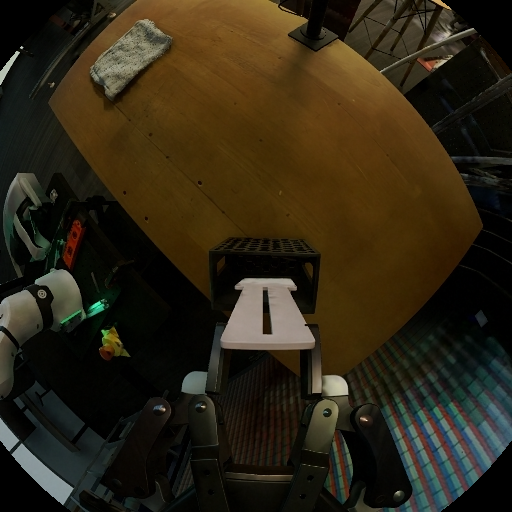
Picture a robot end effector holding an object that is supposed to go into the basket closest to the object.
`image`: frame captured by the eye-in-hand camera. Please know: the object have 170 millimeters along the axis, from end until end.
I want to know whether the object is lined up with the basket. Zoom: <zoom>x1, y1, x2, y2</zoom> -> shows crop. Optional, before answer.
<zoom>150, 210, 400, 460</zoom>
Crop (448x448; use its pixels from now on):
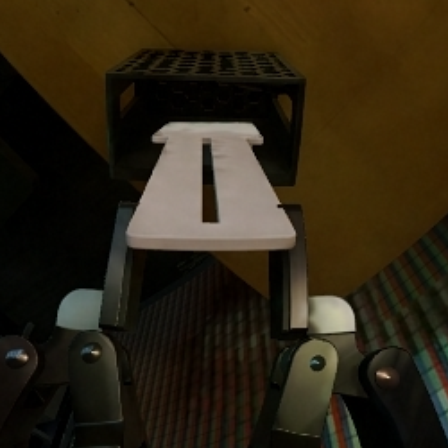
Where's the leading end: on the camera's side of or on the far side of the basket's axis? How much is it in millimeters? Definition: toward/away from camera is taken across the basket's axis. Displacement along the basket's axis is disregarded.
far side, 8.9 mm
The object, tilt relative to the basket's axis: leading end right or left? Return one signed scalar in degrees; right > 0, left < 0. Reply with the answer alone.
-2
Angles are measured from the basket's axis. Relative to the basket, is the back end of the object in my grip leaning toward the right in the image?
Yes
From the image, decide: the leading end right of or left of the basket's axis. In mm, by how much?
right, 5.9 mm
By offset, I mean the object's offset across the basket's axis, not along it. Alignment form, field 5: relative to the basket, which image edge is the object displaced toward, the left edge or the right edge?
Right edge
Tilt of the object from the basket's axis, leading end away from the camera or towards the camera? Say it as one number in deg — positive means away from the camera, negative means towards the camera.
10
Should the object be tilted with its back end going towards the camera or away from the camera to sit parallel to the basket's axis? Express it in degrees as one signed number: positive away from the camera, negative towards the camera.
10
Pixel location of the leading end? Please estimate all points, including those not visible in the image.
(210, 143)
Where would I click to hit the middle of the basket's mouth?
(203, 127)
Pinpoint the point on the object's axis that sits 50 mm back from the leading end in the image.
(212, 161)
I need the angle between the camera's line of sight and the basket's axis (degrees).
19°
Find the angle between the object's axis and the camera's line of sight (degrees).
11°
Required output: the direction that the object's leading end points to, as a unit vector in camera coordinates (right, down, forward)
[0.03, -0.04, 1.00]
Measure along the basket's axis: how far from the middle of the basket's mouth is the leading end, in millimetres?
Unclear at this size: roughly 0 to 24 mm. A closer look would help.
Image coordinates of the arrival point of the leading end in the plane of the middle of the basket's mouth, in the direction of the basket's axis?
(210, 141)
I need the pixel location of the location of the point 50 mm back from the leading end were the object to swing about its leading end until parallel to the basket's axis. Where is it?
(208, 176)
